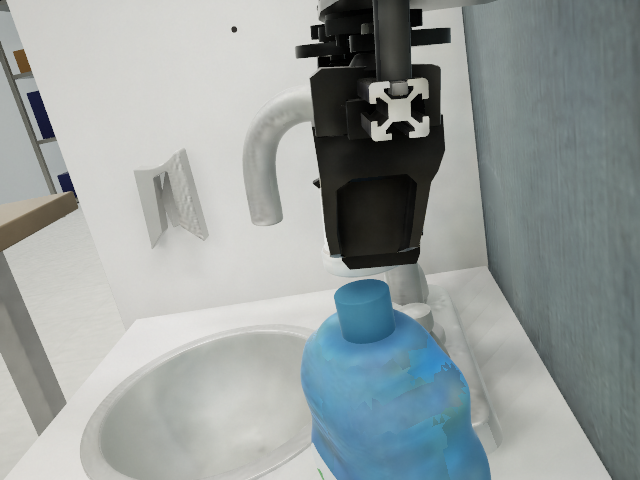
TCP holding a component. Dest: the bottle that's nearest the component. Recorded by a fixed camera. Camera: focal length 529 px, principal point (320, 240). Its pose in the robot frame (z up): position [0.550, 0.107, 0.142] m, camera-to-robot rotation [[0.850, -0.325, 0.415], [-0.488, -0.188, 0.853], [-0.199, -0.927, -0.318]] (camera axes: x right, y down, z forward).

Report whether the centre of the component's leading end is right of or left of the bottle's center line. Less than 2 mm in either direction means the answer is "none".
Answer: right
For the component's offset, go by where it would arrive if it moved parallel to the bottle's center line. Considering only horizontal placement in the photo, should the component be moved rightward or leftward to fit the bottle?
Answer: It should be moved leftward.
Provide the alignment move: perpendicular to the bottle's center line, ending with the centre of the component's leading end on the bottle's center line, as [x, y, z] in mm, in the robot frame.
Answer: [-8.1, -7.8, 0.0]
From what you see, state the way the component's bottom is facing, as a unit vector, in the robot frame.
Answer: [-0.02, -0.01, -1.00]
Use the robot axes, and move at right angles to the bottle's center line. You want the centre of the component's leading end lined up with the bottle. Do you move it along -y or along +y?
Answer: -y
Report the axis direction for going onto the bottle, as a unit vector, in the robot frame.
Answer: [0.00, 0.00, -1.00]
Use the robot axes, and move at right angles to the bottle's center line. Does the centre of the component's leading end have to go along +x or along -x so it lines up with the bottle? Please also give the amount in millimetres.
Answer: -x, 8 mm
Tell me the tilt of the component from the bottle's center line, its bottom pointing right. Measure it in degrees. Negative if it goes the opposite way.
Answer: -1
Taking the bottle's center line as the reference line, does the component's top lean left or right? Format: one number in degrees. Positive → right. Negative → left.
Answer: 1
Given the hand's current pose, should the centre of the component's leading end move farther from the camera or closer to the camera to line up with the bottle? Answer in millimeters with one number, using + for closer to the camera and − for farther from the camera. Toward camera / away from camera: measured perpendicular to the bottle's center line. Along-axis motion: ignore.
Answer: 11
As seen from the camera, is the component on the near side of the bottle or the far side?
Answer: far
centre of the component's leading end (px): (366, 260)
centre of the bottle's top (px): (360, 290)
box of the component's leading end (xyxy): [324, 245, 409, 278]
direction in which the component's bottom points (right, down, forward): [0.19, 0.93, 0.30]
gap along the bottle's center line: 4 mm
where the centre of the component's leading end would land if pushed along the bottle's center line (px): (368, 272)
